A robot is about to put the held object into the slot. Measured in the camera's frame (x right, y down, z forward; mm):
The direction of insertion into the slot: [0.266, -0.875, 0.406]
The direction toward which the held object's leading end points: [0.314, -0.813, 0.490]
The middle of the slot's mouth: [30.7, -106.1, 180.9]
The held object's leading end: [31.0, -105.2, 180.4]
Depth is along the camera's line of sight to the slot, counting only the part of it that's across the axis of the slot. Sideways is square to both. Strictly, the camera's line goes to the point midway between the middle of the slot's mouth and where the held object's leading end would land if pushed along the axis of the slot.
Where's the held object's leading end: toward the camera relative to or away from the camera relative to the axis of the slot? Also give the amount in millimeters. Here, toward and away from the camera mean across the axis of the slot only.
Toward, 0.2 mm
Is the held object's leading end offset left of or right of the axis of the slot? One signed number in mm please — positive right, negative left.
0.5
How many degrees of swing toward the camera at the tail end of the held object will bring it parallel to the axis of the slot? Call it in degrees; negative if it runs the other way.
-5
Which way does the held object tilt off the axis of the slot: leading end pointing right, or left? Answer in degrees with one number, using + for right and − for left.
4
